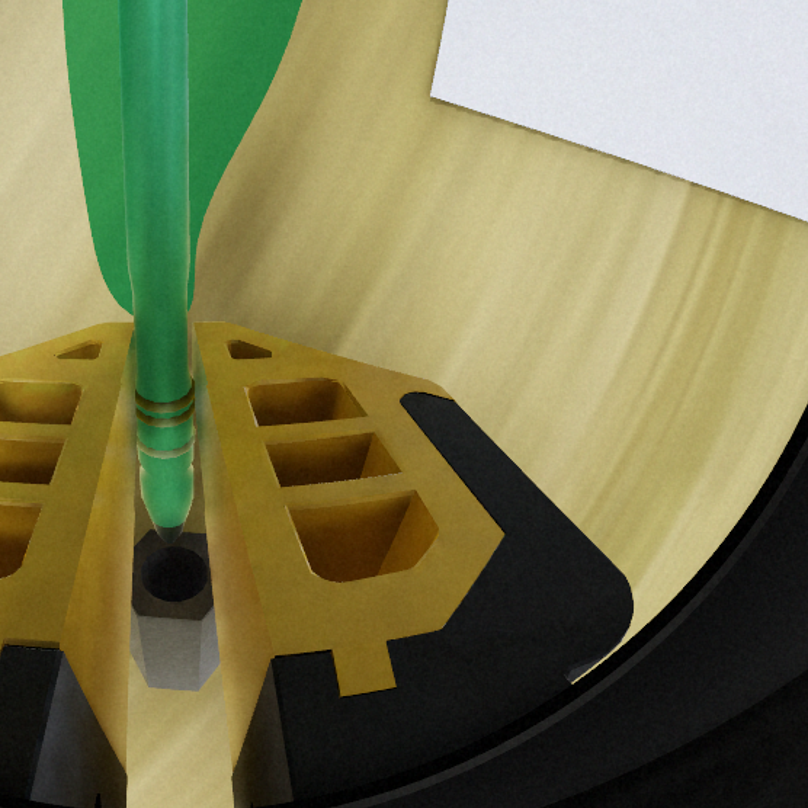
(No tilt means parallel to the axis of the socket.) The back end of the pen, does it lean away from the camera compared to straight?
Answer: Yes

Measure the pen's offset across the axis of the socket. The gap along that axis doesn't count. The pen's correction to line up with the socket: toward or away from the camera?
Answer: Toward

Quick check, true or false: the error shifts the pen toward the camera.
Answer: False
